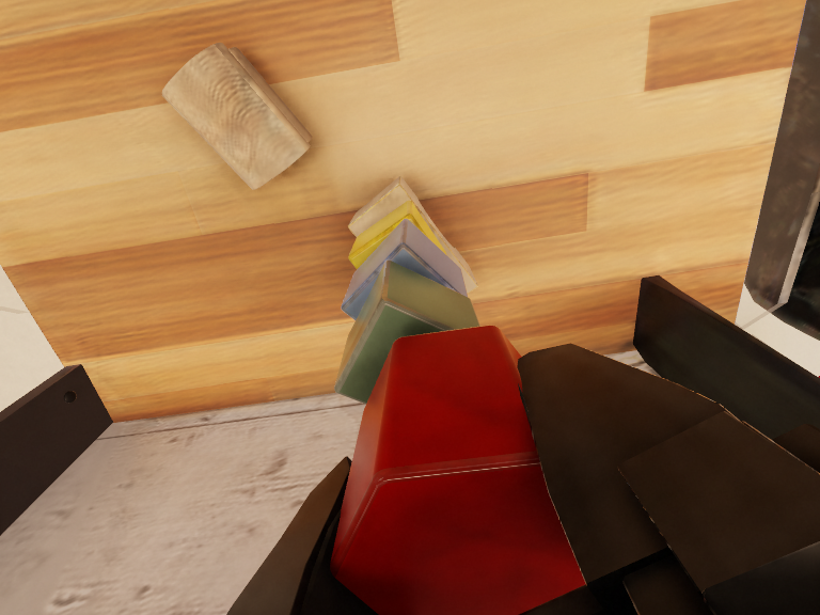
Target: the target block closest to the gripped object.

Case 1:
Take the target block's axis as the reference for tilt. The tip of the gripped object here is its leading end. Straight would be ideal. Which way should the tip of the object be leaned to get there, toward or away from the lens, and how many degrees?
Toward the lens, 3°
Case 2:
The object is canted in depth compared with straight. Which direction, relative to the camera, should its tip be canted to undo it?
Toward the camera
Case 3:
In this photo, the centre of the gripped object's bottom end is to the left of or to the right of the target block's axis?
right
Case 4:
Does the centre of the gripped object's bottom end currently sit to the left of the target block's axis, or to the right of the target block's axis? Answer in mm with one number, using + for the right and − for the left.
9.8
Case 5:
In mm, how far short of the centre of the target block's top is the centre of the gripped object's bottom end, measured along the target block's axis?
6.6 mm
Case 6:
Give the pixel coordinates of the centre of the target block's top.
[409, 371]
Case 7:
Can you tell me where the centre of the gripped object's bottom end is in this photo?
[454, 400]
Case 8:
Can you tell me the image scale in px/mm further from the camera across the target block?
3.4
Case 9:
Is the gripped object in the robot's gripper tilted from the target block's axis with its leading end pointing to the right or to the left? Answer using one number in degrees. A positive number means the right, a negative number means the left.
1
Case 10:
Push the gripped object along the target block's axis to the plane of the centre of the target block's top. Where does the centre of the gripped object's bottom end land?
[450, 384]
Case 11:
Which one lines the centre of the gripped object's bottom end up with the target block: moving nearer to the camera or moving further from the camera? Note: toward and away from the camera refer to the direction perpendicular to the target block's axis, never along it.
nearer
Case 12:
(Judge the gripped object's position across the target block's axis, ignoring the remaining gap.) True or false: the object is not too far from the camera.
False
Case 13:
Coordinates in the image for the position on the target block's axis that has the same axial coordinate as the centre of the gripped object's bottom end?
[410, 387]
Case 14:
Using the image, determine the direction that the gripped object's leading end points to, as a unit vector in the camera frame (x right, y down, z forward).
[0.01, -0.36, 0.93]
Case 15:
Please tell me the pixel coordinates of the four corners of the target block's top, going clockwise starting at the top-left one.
[381, 296], [491, 346], [432, 433], [331, 394]
